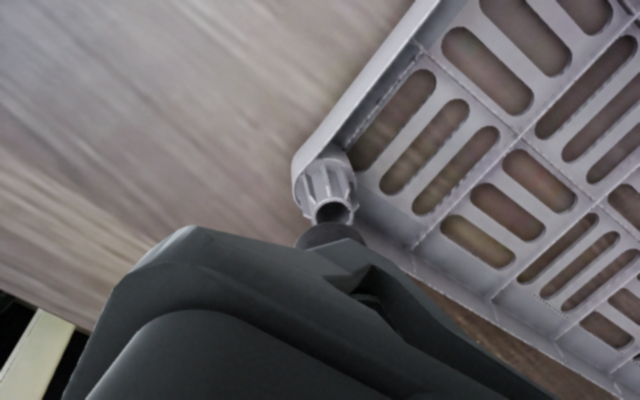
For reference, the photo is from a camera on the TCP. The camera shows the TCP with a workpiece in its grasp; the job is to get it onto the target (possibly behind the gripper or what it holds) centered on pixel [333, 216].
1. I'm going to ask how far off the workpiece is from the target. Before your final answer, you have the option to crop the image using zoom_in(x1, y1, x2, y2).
zoom_in(260, 150, 400, 290)
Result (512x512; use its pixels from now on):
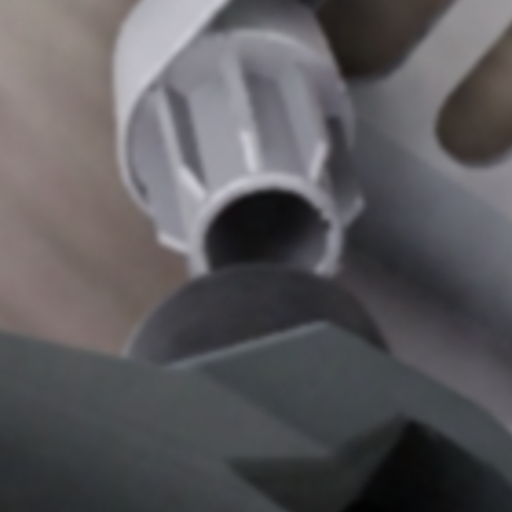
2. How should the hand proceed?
Tilt the workpiece's rear end 5° away from the camera, pivoting on its leading end. Shift the workpiece 4.4 mm right and 2.5 mm toward the camera. Then slide it straight on.
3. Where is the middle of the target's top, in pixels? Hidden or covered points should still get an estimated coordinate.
(269, 244)
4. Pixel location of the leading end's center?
(251, 375)
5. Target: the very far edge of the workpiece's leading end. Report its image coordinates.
(281, 483)
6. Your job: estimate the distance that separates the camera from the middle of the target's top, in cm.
14.6 cm
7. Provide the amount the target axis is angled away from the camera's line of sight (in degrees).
33
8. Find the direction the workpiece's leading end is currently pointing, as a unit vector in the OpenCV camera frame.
[-0.11, -0.41, 0.91]
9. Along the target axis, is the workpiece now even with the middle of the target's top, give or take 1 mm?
no
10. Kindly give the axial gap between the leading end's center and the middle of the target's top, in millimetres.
15.0
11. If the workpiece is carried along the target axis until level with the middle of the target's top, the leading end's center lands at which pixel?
(228, 278)
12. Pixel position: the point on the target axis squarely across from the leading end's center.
(297, 338)
